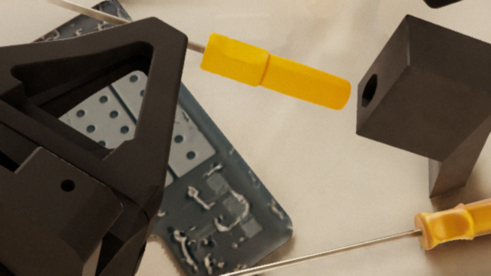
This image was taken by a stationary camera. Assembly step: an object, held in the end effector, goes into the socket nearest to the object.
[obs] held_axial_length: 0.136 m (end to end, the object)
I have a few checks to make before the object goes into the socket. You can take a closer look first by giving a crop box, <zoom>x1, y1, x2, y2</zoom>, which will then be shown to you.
<zoom>220, 40, 380, 200</zoom>
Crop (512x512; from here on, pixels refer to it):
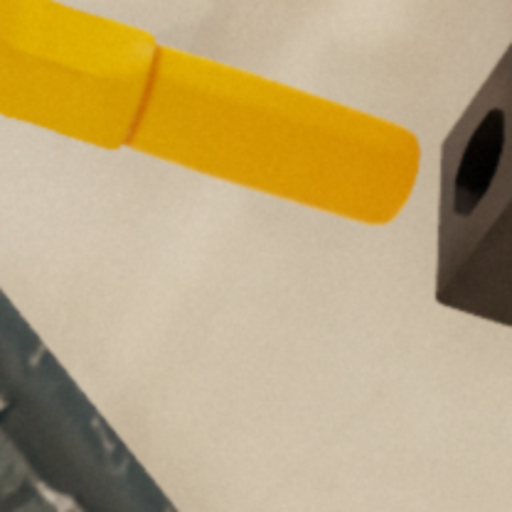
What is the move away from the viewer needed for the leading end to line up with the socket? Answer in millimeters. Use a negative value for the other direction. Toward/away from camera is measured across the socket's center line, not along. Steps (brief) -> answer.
Leading end at (406, 182), socket at (478, 163)
Gap along the axis ≈ 7.4 mm
Pushed straight in, it lands at (469, 203)
Its miss has a component of 4.6 px toward the viewer
Scale that way ≈ 2.89 px/mm
Offset = 4.6 / 2.89 = 1.6 mm
Final answer: +1.6
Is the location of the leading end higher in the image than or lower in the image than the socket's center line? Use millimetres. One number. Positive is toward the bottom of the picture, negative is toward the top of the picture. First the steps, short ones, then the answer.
Leading end at (406, 182), socket at (478, 163)
Gap along the axis ≈ 7.4 mm
Pushed straight in, it lands at (469, 203)
Its miss has a component of 41.0 px toward the bottom of the picture
Scale that way ≈ 9.26 px/mm
Offset = 41.0 / 9.26 = 4.4 mm
Final answer: +4.4
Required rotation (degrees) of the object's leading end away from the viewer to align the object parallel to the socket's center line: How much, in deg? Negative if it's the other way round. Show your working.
If it were straight, the object would be seen about 74° from end-on
It's seen about 75° from end-on
Its tail end leans 75 - 74 = 1° away from the viewer, so its leading end points toward the viewer
Final answer: +1
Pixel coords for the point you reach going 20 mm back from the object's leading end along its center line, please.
(232, 125)
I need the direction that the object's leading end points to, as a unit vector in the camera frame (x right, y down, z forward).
[0.95, 0.30, 0.12]
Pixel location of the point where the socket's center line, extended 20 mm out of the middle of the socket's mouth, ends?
(308, 106)
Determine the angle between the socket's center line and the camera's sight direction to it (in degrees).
72
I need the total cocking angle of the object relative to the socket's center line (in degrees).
2
